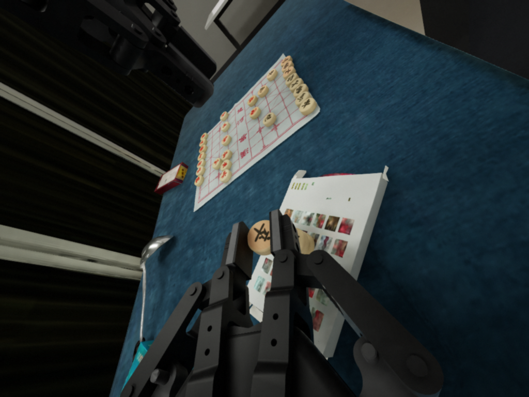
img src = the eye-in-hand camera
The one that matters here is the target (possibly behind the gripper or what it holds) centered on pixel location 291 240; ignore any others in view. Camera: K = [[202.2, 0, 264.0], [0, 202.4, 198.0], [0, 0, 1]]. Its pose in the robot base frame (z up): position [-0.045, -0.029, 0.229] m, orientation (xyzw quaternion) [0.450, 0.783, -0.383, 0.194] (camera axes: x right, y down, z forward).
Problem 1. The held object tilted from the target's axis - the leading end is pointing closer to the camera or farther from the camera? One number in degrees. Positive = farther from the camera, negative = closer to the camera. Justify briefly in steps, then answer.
If it were straight, the held object would be seen about 45° from end-on
It's seen about 33° from end-on
Its rear end leans 45 - 33 = 12° closer to the camera, so its leading end points farther from the camera
=> 12

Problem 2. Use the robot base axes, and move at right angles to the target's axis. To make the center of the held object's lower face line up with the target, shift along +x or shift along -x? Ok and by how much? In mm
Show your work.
Move down in the image ≈ -7.8 mm, along [0.99, 0.14, 0.00]
Move farther from the camera ≈ 2.0 mm, along [0.14, -0.99, 0.00]
x: -7.8 × 0.99 + 2.0 × 0.14 = -7.4 mm
=> 7.4 mm -x

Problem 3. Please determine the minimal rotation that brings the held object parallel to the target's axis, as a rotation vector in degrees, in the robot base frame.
[11, 12, 0]

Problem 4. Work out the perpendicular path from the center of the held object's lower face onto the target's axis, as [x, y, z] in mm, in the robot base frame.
[-7.4, -3.1, 0.0]

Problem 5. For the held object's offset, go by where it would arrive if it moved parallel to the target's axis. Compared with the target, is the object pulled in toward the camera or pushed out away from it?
Pulled in

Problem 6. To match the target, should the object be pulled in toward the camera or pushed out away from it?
Pushed out

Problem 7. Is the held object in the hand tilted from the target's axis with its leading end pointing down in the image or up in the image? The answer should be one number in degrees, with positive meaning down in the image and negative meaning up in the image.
10

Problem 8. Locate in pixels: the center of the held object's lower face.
(267, 239)

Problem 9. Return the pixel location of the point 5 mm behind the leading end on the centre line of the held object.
(264, 237)

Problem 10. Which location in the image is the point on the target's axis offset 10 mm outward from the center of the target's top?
(284, 237)

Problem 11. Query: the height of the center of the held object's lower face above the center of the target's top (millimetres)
29.5

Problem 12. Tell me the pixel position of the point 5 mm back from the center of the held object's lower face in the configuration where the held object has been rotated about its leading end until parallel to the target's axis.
(262, 237)

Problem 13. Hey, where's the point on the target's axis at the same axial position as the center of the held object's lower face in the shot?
(269, 229)

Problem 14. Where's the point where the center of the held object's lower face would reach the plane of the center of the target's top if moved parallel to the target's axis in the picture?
(289, 250)
